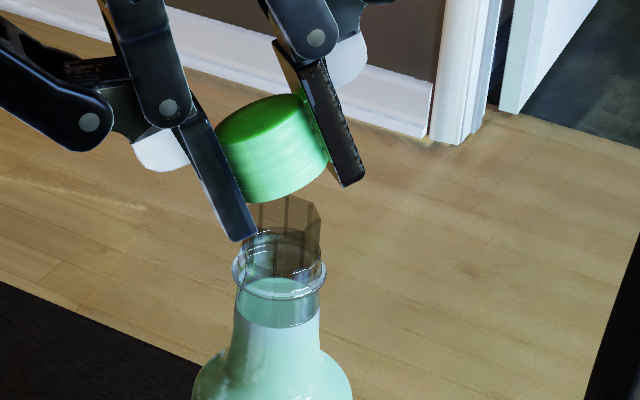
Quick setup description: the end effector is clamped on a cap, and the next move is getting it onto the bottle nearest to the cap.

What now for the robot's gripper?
Tilt the cap's top 25.9° right and 7.9° to the near side, pivoting on its leading end. Then push it straight on.
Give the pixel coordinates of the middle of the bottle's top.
(282, 214)
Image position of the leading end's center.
(283, 176)
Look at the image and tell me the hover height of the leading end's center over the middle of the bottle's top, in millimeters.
11.9
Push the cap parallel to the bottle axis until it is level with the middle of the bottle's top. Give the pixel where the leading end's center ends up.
(281, 214)
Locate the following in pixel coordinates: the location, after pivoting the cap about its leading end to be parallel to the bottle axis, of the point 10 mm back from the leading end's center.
(284, 143)
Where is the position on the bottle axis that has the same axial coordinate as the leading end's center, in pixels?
(284, 176)
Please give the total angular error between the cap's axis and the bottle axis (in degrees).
27.0
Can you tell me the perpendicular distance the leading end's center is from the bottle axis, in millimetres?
0.3
